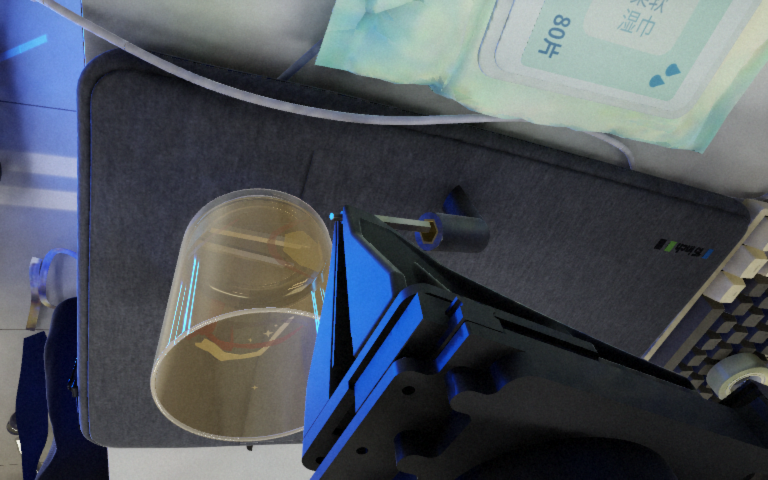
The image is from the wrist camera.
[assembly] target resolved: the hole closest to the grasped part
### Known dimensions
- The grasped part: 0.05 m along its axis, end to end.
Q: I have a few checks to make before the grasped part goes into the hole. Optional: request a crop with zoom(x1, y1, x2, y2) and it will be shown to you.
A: zoom(360, 170, 470, 280)
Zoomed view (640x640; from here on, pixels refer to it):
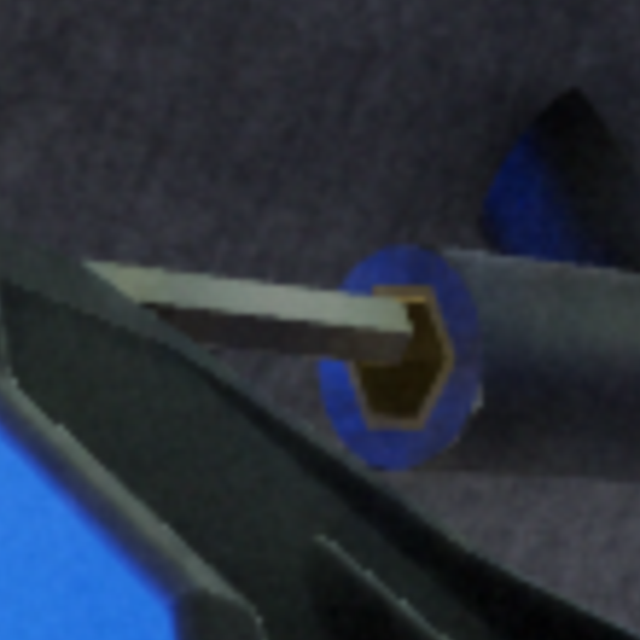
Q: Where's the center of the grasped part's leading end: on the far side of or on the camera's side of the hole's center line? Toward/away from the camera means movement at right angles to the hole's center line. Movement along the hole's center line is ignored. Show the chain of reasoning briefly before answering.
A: Leading end at (387, 332), hole at (398, 357)
Gap along the axis ≈ 3.0 mm
Pushed straight in, it lands at (415, 335)
Its miss has a component of 15.3 px towards the camera
Scale that way ≈ 9.69 px/mm
Offset = 15.3 / 9.69 = 1.6 mm
So: Camera's side
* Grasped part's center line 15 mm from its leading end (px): (239, 315)
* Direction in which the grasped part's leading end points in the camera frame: [0.76, 0.06, 0.65]
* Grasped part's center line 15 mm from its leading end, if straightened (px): (240, 318)
